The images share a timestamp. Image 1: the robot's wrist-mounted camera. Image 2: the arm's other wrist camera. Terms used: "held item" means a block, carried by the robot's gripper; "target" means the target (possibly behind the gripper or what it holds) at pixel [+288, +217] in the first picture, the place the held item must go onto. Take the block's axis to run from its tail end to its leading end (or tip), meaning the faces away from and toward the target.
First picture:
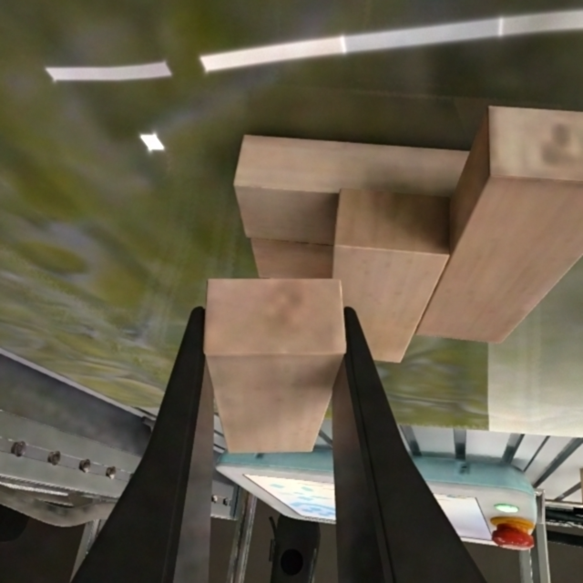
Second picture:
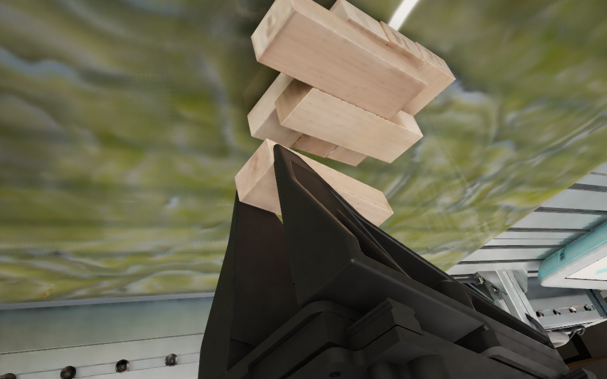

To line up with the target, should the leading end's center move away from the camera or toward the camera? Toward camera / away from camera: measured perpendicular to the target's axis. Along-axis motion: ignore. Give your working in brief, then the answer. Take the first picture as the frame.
The first picture: leading end at (271, 355), target at (288, 217)
The second picture: leading end at (314, 185), target at (284, 127)
Let g be the gap along the axis, d the offset away from the first picture's camera, and s the offset to the right in the first picture
s ≈ 1.0 mm
In the first picture it looks 33.1 mm out along the axis: 0.85 g + 0.52 d = 33.1
In the second picture it looks 6.8 mm across the axis (right is positive): 0.61 d + 0.79 s = 6.8
Solving: g = 32.9 mm, d = 9.9 mm
So: Toward

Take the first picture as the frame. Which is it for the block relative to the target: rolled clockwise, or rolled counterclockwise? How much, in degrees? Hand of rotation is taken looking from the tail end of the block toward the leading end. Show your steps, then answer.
Across its leading end, its midline runs from (220, 356) to (321, 355)
Matched to the target, that would run from (221, 357) to (321, 353)
So it's rolled about 4° clockwise
So: Clockwise, 4°

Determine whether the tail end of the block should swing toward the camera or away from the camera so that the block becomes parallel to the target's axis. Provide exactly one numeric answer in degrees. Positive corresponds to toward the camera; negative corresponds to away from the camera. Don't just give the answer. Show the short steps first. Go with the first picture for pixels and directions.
Leading end at (271, 355)
10 mm back along its center line: (271, 396)
If it were straight, that would be at (265, 396)
The difference has a component of 0.9 px toward the camera
At about 0.99 px/mm, that's 0.9 / 0.99 = 0.9 mm
Its tail end leans asin(0.9 / 10) = 5° that way, so its leading end points away from the camera
So: -5

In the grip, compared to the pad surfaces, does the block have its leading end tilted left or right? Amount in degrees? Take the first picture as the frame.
0°

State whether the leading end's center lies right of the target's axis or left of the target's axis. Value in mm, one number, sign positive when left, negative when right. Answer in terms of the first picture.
-1.0

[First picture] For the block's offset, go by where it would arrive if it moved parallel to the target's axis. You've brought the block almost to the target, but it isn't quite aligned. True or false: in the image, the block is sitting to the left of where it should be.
False

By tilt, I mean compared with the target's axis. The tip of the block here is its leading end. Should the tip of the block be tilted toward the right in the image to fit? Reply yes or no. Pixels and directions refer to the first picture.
yes

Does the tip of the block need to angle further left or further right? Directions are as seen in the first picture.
Further right
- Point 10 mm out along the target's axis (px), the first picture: (282, 252)
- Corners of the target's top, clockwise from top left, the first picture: (231, 183), (341, 192), (336, 246), (244, 237)
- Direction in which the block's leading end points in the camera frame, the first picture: [-0.03, -0.88, 0.48]
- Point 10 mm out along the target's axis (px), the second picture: (288, 142)
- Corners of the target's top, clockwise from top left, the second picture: (278, 102), (318, 118), (289, 149), (250, 136)
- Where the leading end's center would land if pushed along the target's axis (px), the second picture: (299, 133)
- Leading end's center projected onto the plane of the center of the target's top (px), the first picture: (289, 237)
